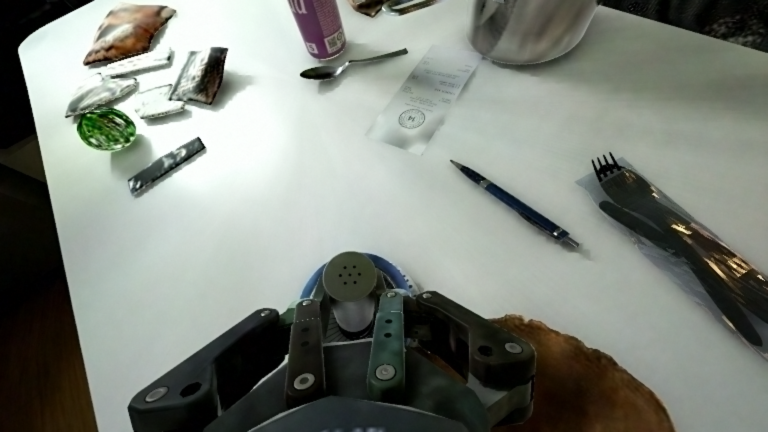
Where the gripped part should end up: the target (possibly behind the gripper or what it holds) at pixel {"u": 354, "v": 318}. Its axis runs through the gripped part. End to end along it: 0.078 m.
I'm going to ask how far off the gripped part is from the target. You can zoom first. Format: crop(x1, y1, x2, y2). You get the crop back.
crop(280, 250, 400, 370)
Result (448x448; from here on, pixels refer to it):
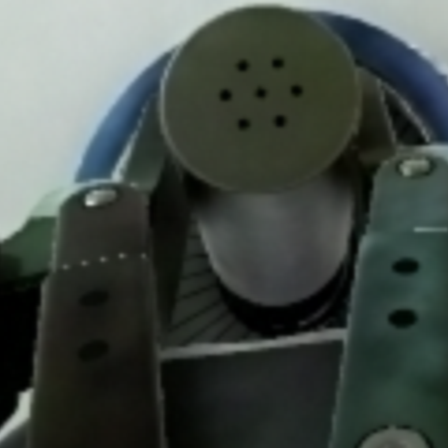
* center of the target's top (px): (279, 254)
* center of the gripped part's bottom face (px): (278, 229)
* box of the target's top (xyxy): [215, 185, 344, 327]
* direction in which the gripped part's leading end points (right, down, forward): [-0.06, 0.57, 0.82]
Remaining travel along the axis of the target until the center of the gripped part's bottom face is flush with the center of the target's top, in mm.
Hard to tell at this size: probably 0 to 24 mm. A closer look would help.
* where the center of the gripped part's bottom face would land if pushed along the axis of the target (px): (283, 231)
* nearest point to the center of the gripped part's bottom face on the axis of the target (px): (273, 252)
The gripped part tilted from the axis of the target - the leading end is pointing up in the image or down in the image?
down
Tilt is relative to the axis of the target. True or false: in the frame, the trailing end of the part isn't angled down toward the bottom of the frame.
True
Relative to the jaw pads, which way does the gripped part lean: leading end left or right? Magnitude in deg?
left, 1.0°
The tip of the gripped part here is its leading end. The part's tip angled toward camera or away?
away
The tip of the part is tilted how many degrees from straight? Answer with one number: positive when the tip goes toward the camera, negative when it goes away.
-7.9°
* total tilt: 14.2°
